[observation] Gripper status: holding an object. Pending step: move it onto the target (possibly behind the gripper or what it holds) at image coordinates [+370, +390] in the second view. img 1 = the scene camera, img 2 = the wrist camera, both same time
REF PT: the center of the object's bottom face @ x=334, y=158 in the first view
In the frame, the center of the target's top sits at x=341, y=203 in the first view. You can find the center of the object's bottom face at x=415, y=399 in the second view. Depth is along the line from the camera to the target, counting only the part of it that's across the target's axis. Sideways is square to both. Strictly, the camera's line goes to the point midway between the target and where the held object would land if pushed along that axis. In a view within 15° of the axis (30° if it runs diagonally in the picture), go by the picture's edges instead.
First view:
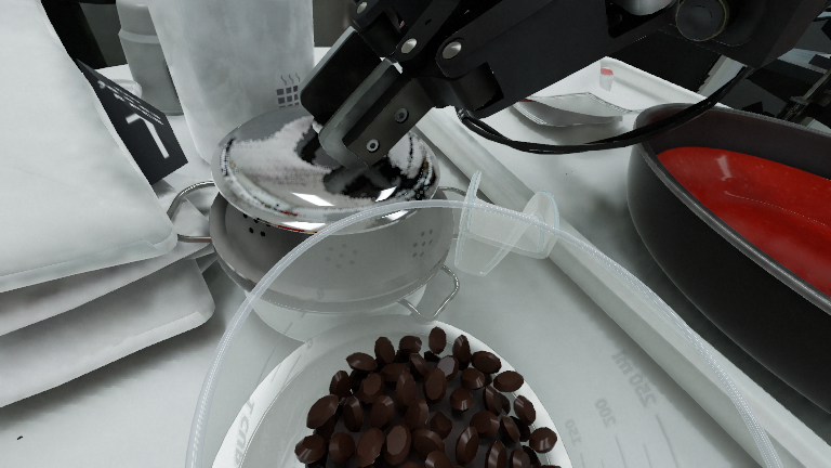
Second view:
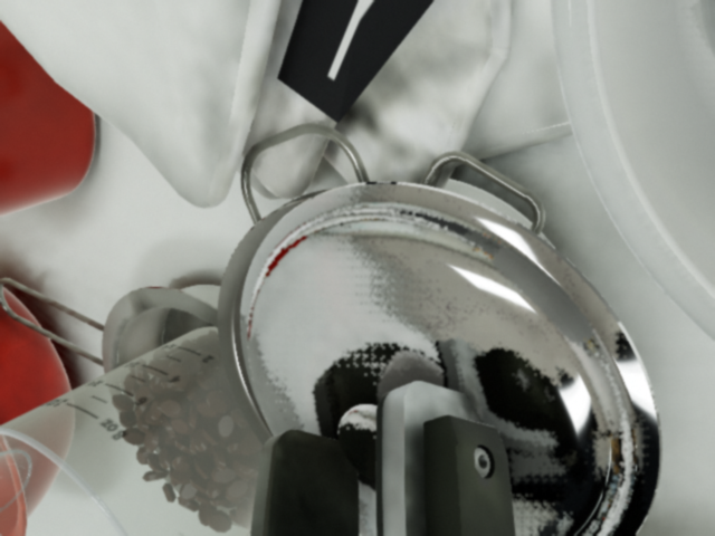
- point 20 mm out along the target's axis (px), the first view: x=341, y=163
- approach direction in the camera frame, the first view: [-0.16, 0.72, 0.68]
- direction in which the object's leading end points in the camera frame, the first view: [-0.16, 0.70, 0.69]
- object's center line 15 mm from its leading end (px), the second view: x=380, y=439
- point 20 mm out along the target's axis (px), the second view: x=326, y=437
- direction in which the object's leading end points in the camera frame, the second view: [0.53, -0.37, 0.76]
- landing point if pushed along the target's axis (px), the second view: x=434, y=375
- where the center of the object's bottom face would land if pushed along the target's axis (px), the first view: x=334, y=177

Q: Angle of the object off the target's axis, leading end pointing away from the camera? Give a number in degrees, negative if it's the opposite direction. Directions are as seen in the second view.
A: -1

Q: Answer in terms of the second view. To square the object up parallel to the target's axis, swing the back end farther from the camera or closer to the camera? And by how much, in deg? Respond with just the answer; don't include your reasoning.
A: closer, 1°

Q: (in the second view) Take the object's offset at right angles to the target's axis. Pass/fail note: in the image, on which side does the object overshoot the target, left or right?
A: Right

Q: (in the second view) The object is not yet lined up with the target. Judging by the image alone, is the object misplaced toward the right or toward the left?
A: Toward the right

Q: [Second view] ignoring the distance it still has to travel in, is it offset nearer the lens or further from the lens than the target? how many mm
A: nearer the lens, 17.7 mm

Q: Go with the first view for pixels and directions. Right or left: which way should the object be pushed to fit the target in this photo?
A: It should be pushed to the right.

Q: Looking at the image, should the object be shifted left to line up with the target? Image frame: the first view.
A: No
